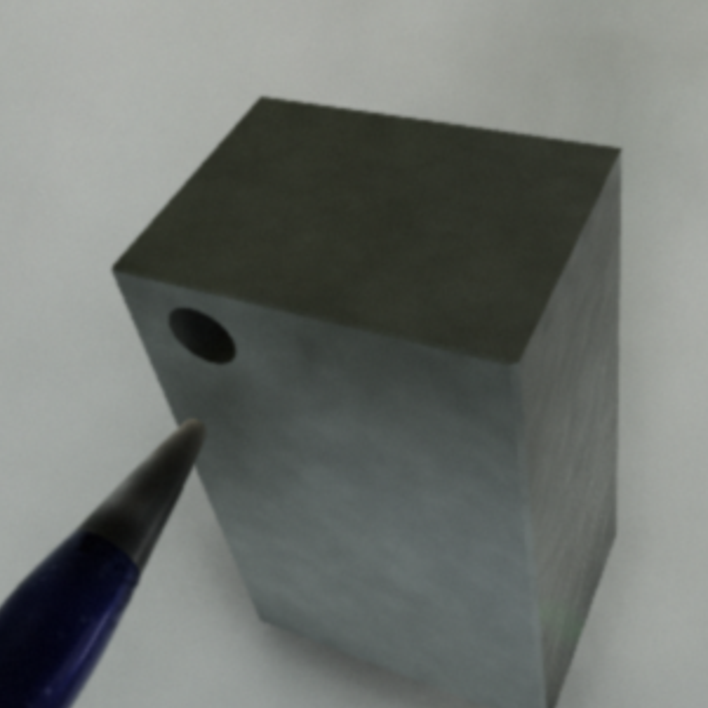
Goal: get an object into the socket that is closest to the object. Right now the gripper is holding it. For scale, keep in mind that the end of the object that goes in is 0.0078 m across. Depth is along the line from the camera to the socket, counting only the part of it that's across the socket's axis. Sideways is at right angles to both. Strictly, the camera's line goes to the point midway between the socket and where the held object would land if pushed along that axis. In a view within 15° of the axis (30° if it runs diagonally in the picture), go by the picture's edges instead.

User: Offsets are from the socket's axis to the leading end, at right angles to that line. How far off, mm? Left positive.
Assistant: -6 mm
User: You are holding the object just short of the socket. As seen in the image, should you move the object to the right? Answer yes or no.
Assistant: No
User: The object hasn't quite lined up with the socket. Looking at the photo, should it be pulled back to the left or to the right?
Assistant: It should be pulled back to the left.
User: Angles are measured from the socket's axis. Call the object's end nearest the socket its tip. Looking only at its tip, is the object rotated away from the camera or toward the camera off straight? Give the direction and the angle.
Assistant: Away from the camera, 3°
